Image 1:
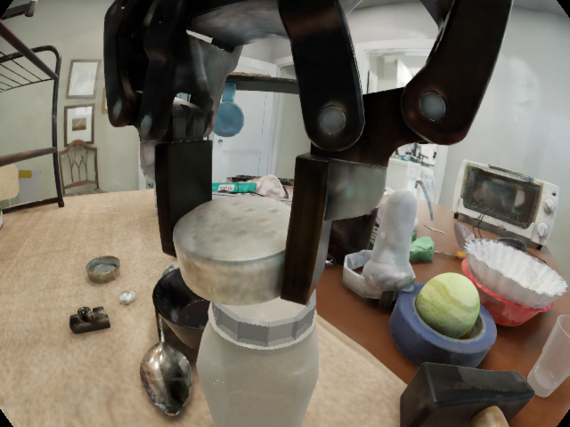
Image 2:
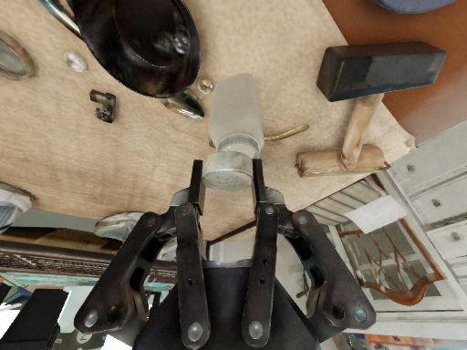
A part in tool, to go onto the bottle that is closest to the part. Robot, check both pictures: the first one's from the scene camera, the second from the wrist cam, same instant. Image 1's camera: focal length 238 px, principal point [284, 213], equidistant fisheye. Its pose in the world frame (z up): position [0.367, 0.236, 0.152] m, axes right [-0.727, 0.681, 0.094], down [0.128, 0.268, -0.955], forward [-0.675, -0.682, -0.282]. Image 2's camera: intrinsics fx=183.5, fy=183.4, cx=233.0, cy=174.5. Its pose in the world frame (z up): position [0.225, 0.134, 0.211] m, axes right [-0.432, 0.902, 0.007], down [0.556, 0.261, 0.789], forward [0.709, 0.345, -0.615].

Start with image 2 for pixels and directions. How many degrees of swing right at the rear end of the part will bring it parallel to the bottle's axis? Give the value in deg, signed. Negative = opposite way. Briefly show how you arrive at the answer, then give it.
Leading end at [227, 164]
10 mm back along its center line: [227, 175]
If it were straight, that would be at [227, 174]
The difference has a component of 0.1 px right
At about 1.3 px/mm, that's 0.1 / 1.3 = 0.1 mm
Its rear end leans asin(0.1 / 10) = 1° that way, so its leading end points left
So: -1

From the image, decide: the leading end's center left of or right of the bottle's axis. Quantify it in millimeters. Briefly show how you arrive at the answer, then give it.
Leading end at [227, 164], bottle at [238, 157]
Gap along the axis ≈ 7.9 mm
Pushed straight on, it lands at [228, 157]
Its miss has a component of 10.3 px left
Scale that way ≈ 1.21 px/mm
Offset = 10.3 / 1.21 = 8.5 mm
So: Left, 8.5 mm

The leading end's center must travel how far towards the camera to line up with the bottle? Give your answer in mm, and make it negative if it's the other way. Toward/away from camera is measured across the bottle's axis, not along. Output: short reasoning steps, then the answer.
Image 2: leading end at [227, 164], bottle at [238, 157]
Image 1: leading end at [242, 262], bottle at [264, 289]
Let g be the gap along the axis, d the offset away from image 2's camera, and s the offset to the right in image 2
s ≈ -8.6 mm
In image 2 it looks 5.4 mm out along the axis: 0.73 g + 0.68 d + 0.03 s = 5.4
In image 1 it looks 8.5 mm out along the axis: 0.82 g - 0.53 d - 0.23 s = 8.5
Solving: g = 7.9 mm, d = -0.1 mm
So: -0.1

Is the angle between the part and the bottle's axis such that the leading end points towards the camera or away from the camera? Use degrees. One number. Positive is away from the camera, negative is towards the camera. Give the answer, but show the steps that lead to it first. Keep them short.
Leading end at [227, 164]
10 mm back along its center line: [227, 175]
If it were straight, that would be at [227, 174]
The difference has a component of 1.4 px away from the camera
At about 0.8 px/mm, that's 1.4 / 0.8 = 1.7 mm
Its rear end leans asin(1.7 / 10) = 10° that way, so its leading end points towards the camera
So: -10
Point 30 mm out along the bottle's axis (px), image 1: [270, 201]
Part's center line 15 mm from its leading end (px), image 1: [239, 222]
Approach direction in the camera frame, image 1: [-0.09, 0.95, 0.28]
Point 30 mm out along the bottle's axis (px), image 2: [239, 187]
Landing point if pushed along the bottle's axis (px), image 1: [242, 282]
